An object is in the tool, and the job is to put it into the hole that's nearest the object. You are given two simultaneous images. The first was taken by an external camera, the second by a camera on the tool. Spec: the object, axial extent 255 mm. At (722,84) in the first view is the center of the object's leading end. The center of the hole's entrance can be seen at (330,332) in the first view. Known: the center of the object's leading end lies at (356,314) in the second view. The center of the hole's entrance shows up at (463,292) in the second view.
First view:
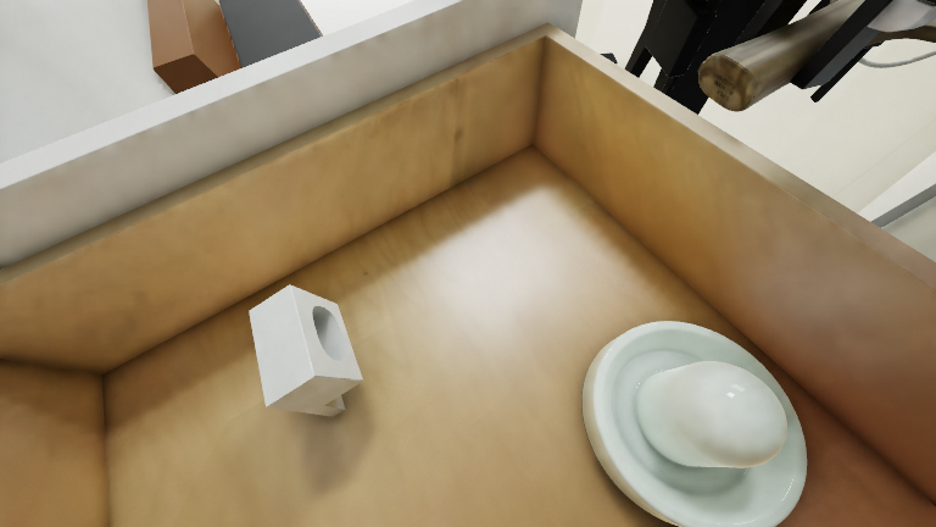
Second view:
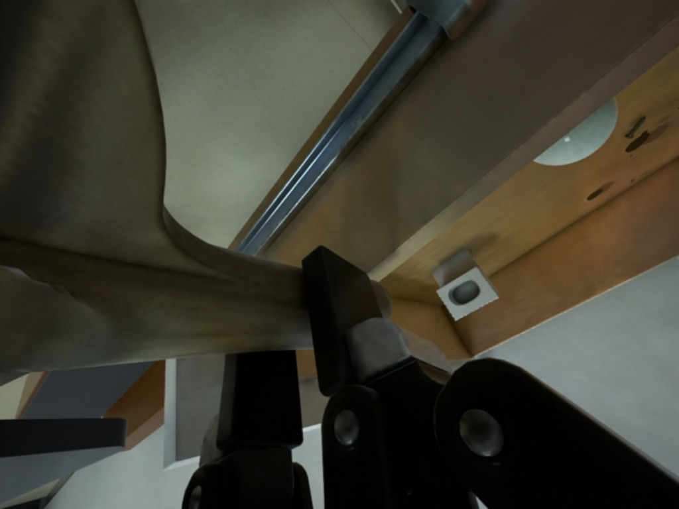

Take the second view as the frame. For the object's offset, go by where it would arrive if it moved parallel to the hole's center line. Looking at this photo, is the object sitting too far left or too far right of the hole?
It's sitting too far right.
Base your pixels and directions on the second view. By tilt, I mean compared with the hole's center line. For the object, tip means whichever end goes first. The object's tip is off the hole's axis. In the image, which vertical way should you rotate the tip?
Up
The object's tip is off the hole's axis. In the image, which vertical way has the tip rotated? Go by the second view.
Down
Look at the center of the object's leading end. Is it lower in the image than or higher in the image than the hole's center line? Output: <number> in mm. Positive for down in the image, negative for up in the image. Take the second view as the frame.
+0.5
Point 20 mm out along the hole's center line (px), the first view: (361,312)
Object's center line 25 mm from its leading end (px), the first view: (767,63)
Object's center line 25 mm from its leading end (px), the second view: (319,311)
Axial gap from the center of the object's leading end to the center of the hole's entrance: 234.1 mm
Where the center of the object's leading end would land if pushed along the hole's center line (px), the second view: (466,293)
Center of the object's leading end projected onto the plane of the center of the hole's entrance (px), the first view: (328,335)
